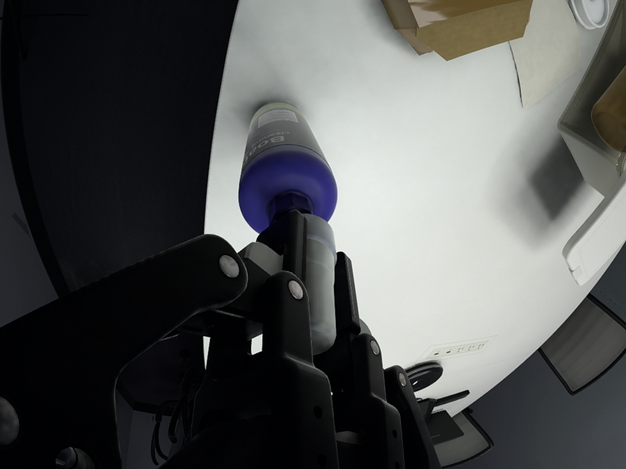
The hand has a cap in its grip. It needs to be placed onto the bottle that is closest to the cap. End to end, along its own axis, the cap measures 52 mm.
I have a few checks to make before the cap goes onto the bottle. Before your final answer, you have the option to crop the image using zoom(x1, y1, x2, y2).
zoom(250, 160, 370, 280)
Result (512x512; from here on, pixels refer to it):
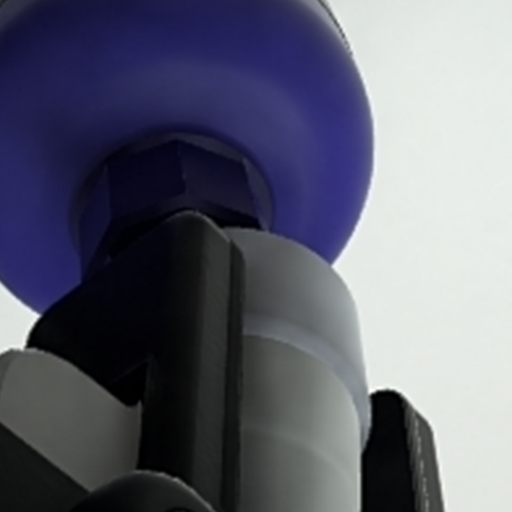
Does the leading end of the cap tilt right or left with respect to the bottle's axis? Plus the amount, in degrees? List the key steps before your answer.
Leading end at x=232, y=331
10 mm back along its center line: x=231, y=396
If it were straight, that would be at x=245, y=397
The difference has a component of 13.6 px left
At about 10.84 px/mm, that's 13.6 / 10.84 = 1.3 mm
Its back end leans asin(1.3 / 10) = 7° that way, so its leading end points right
Final answer: 7° right
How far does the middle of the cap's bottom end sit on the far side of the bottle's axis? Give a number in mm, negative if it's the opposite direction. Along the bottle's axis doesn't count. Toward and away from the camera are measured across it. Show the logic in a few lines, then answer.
Leading end at x=232, y=331, bottle at x=182, y=278
Gap along the axis ≈ 3.8 mm
Pushed straight on, it lands at x=227, y=309
Its miss has a component of 38.2 px to the far side
Scale that way ≈ 8.04 px/mm
Offset = 38.2 / 8.04 = 4.8 mm
Final answer: 4.8
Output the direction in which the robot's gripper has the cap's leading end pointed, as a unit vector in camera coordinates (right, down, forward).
[-0.02, -0.59, 0.80]
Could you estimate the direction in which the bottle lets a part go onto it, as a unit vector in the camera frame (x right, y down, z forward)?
[-0.14, -0.60, 0.79]
